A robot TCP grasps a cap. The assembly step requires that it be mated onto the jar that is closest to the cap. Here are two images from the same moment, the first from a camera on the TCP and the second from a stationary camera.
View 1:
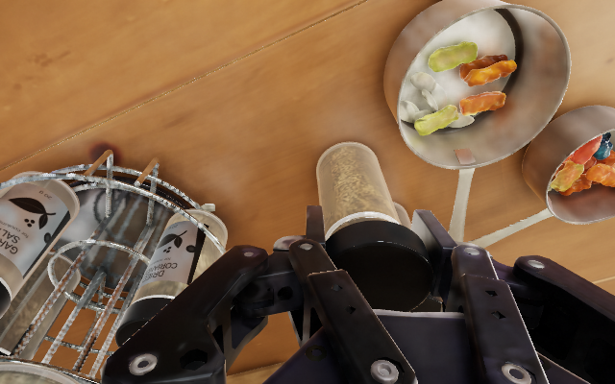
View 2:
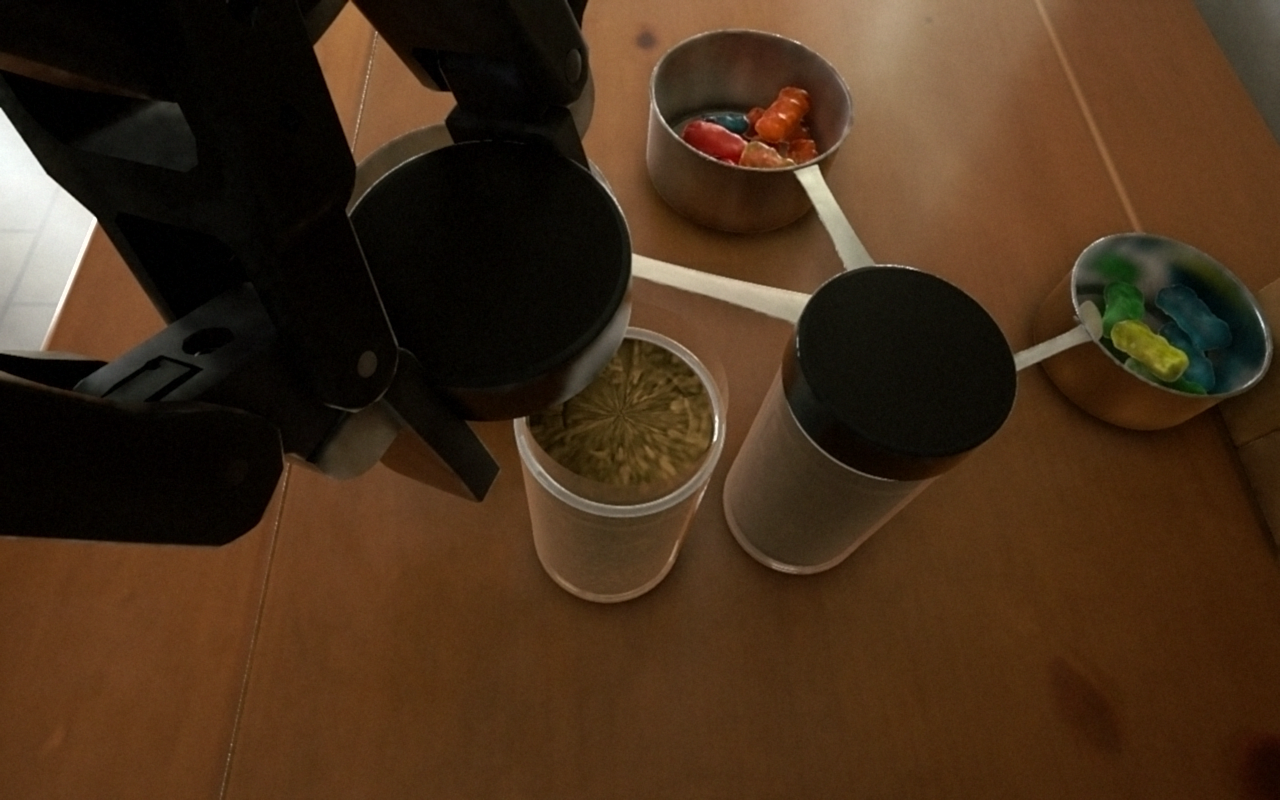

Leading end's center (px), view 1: (371, 261)
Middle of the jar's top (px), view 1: (364, 246)
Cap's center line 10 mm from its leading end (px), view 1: (374, 280)
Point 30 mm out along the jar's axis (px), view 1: (375, 292)
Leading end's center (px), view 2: (495, 297)
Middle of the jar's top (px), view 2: (621, 412)
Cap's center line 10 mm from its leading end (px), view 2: (486, 261)
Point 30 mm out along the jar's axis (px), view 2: (630, 330)
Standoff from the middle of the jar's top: 31.9 mm
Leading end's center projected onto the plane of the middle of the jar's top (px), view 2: (511, 389)
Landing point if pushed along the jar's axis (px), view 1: (360, 213)

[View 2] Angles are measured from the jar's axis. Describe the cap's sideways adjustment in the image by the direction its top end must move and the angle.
Right, 3°

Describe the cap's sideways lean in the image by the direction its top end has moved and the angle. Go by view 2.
Left, 3°

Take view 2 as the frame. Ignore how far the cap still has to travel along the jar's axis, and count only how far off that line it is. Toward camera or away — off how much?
5.8 mm away from the camera.

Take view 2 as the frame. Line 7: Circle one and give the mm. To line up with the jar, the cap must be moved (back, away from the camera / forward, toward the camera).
Forward, toward the camera, 5.8 mm

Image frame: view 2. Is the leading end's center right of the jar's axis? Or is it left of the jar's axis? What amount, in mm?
Left, 22.0 mm

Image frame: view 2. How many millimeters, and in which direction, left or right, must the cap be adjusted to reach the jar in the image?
22.0 mm, right

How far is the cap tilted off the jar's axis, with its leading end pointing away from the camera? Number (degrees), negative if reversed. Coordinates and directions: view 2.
+3
